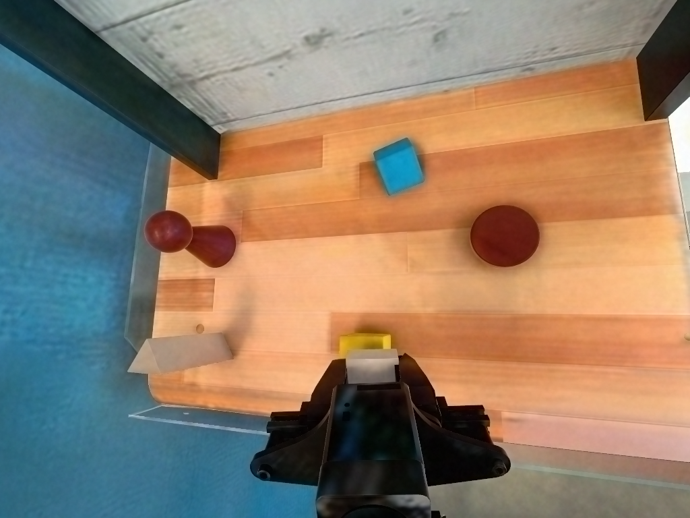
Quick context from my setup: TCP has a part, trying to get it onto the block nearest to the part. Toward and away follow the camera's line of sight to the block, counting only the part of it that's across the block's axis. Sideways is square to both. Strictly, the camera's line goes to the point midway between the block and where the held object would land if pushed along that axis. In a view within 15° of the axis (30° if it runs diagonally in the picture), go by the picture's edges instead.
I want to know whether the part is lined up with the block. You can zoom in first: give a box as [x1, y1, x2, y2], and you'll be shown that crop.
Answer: [300, 310, 440, 450]
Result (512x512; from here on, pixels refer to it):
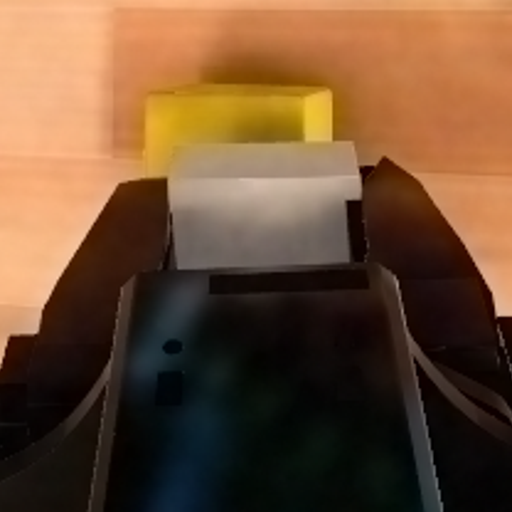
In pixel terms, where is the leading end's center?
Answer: (266, 228)
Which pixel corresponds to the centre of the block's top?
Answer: (222, 179)
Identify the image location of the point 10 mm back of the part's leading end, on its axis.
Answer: (267, 257)
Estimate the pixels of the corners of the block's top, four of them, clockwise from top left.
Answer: (142, 90), (305, 94), (307, 275), (140, 262)
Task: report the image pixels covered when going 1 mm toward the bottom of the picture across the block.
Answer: 6.0
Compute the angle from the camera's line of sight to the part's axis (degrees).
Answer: 24.8
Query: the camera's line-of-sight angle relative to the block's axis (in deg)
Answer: 16.3
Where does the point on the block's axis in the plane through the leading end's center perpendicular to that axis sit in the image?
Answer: (203, 188)
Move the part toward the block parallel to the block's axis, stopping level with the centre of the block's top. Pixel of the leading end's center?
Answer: (281, 217)
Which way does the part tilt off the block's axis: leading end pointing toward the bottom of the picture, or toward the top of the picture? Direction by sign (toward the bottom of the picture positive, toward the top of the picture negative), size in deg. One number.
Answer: -20.1
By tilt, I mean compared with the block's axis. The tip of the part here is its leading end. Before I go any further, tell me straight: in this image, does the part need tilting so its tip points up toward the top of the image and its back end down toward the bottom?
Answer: No
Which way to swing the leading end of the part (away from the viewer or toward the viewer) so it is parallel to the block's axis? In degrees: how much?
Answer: 2.9 degrees toward
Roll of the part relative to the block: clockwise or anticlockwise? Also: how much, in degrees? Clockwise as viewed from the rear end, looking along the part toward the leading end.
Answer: 0.4 degrees anticlockwise
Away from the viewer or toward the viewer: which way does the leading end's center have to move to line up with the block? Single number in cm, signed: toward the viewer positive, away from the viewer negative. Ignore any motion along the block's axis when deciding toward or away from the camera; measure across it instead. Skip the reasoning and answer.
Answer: -0.6
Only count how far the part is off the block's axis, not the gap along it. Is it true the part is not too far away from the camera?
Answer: Yes
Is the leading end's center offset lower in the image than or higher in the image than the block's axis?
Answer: lower
